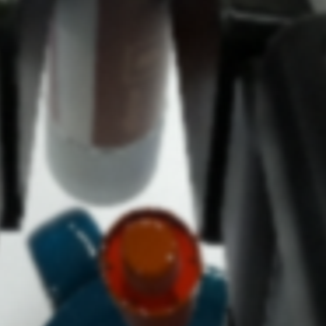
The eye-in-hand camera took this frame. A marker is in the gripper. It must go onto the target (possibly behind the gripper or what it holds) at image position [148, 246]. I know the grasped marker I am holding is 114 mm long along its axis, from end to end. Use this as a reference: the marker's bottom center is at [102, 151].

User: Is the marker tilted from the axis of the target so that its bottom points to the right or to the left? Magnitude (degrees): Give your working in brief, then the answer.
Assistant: Bottom at [102, 151]
30 mm back along its center line: [108, 39]
If it were straight, that would be at [80, 39]
The difference has a component of 27.7 px to the right
At about 7.43 px/mm, that's 27.7 / 7.43 = 3.7 mm
Its back end leans asin(3.7 / 30) = 7° that way, so its bottom points to the left
=> 7 deg left
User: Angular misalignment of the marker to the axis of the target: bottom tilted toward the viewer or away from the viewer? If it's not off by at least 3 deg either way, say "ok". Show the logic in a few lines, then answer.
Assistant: Bottom at [102, 151]
30 mm back along its center line: [108, 39]
If it were straight, that would be at [80, 39]
The difference has a component of 3.3 px toward the viewer
At about 6.23 px/mm, that's 3.3 / 6.23 = 0.5 mm
Its back end leans asin(0.5 / 30) = 1° that way, so its bottom points away from the viewer
=> ok
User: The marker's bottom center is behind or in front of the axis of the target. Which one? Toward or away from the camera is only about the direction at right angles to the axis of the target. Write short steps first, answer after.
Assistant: Bottom at [102, 151], target at [148, 246]
Gap along the axis ≈ 29.0 mm
Pushed straight on, it lands at [117, 230]
Its miss has a component of 20.5 px away from the viewer
Scale that way ≈ 5.73 px/mm
Offset = 20.5 / 5.73 = 3.6 mm
=> behind
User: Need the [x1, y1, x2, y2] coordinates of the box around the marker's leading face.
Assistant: [45, 100, 159, 207]
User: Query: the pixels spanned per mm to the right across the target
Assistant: 5.6
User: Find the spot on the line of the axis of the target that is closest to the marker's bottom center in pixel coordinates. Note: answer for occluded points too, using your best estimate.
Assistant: [137, 167]
